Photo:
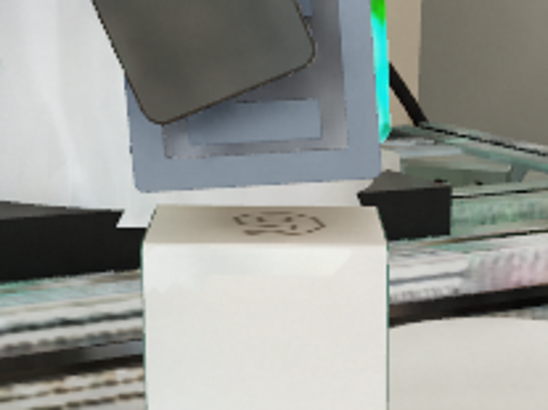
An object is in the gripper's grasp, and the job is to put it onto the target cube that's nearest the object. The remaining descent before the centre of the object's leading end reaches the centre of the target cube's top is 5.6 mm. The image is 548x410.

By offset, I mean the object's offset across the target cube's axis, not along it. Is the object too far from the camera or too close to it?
Too far from the camera, by 3.2 mm.

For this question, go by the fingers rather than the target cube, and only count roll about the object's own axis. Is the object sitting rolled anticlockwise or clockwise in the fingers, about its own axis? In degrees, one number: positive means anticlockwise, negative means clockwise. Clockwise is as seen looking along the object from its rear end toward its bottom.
2

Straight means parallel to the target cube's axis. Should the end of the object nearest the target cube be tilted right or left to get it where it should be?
left

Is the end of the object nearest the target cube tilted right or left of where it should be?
right

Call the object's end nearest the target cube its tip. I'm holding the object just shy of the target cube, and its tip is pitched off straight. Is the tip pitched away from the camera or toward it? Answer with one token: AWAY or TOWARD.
TOWARD
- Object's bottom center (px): [263, 175]
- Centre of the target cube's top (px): [267, 222]
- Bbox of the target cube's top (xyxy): [138, 200, 390, 246]
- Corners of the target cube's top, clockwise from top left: [155, 200], [378, 205], [390, 246], [138, 241]
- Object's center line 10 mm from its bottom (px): [257, 100]
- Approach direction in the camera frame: [-0.06, 0.97, 0.22]
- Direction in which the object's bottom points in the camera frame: [0.04, 0.99, 0.17]
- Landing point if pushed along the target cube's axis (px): [263, 217]
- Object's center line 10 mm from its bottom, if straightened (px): [264, 100]
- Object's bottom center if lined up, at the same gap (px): [267, 179]
